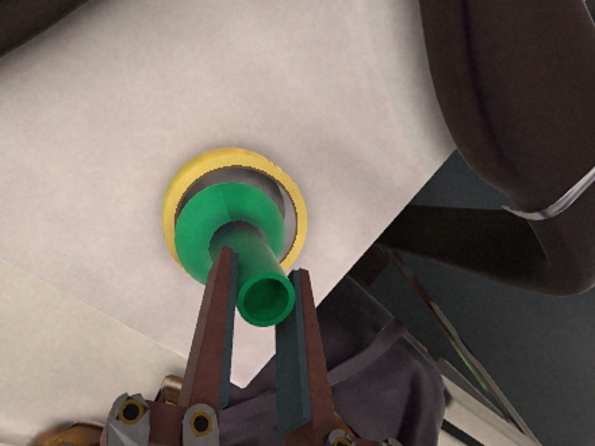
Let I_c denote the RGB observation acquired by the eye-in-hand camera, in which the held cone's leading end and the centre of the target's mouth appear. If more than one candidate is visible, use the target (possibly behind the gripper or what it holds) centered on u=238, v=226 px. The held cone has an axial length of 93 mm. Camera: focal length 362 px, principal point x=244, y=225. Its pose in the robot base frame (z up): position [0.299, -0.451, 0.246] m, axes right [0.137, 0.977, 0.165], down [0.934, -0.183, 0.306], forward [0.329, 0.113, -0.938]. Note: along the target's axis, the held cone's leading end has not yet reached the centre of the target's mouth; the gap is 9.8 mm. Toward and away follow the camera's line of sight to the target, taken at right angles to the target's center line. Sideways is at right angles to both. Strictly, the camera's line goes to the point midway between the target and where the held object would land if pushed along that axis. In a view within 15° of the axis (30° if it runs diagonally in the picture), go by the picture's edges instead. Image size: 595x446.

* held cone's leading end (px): x=230, y=237
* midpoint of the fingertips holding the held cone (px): x=257, y=276
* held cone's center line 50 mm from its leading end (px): x=245, y=264
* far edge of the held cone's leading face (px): x=251, y=283
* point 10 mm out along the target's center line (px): x=240, y=230
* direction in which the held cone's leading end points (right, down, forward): [-0.18, -0.25, 0.95]
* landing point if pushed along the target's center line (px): x=228, y=232
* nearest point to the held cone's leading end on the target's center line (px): x=240, y=230

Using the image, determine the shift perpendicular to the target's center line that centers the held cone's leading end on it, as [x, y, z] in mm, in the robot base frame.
[-2.9, 6.8, 0.0]

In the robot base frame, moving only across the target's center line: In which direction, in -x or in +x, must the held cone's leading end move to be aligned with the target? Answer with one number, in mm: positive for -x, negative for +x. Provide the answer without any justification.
3

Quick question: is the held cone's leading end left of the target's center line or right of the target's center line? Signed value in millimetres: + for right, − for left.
-7

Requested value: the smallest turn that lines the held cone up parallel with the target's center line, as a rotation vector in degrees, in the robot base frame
[2, 3, 0]

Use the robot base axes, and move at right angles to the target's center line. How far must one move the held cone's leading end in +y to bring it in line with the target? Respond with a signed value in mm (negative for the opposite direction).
7

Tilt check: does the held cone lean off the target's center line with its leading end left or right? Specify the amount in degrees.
left, 2°

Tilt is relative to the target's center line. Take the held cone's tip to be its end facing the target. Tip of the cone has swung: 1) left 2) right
1

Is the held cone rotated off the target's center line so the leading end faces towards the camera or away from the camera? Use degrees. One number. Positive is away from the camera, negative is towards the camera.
3
